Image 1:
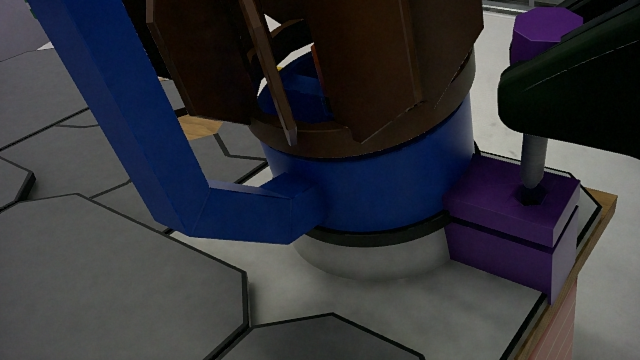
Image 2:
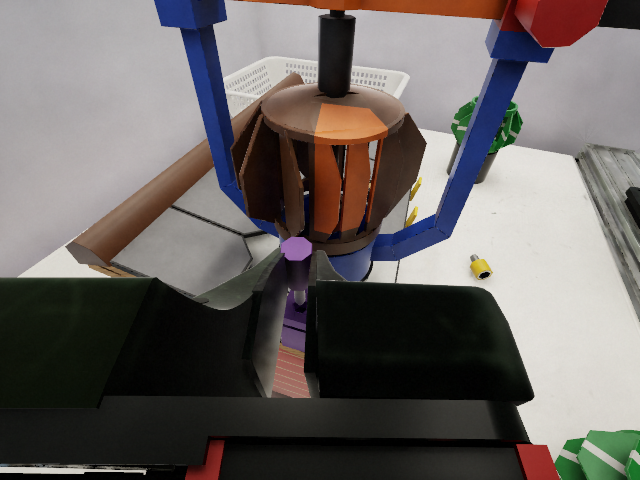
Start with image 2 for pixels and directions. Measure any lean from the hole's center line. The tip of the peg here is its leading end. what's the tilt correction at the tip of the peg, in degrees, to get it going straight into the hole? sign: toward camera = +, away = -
+5°

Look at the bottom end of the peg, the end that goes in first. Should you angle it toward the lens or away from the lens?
toward
